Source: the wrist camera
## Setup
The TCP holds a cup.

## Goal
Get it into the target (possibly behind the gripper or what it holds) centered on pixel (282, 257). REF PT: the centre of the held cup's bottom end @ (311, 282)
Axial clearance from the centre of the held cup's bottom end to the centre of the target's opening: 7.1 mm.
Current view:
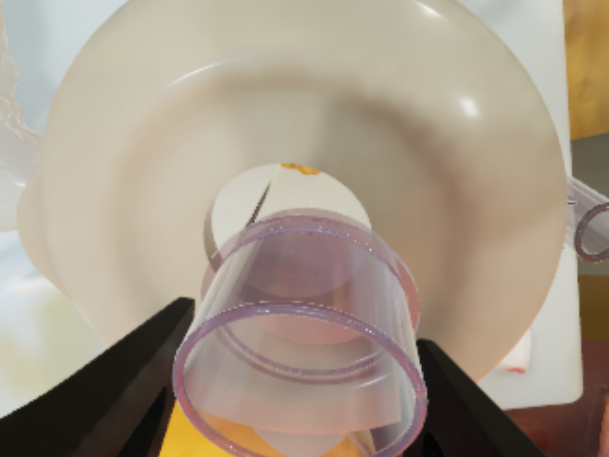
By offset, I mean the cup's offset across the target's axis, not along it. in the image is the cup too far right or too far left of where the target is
too far right
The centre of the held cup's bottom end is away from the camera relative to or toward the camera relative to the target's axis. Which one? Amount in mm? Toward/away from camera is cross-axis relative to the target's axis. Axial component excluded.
away, 0.5 mm
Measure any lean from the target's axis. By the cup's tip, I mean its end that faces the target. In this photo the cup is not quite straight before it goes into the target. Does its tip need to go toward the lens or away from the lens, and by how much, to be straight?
Away from the lens, 7°
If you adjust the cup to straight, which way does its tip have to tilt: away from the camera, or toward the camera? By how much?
Away from the camera, 7 degrees
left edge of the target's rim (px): (104, 222)
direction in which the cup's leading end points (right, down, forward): [0.11, -0.44, 0.89]
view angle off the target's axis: 33 deg
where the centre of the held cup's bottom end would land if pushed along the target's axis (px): (313, 264)
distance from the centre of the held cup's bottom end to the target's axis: 7.8 mm
